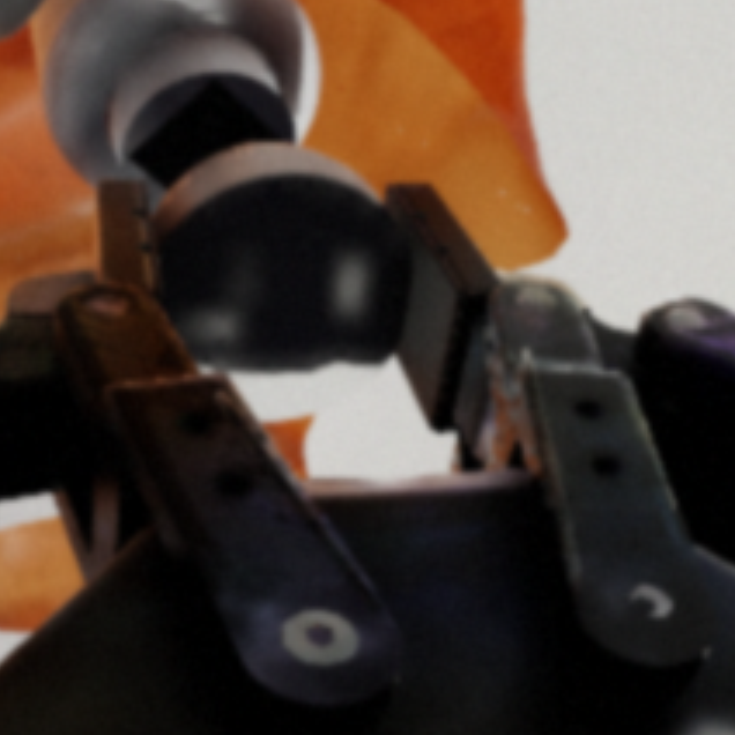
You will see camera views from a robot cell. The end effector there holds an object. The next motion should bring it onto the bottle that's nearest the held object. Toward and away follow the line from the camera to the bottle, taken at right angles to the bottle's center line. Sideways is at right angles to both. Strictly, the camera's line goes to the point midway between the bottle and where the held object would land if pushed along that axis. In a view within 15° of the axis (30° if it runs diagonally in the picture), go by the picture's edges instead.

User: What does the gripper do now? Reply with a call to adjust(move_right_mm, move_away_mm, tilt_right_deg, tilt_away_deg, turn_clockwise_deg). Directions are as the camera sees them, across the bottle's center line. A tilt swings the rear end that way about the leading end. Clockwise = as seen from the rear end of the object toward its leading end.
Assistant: adjust(-1.7, 0.1, 0, 12, 0)
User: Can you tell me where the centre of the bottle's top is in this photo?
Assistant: (209, 152)
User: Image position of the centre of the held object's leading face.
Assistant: (262, 255)
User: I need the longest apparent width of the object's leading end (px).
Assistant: 236
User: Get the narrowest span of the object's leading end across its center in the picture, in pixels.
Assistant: 210
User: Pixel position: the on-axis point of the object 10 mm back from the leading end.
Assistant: (273, 283)
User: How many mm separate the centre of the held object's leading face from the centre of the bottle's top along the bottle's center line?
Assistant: 32.3 mm
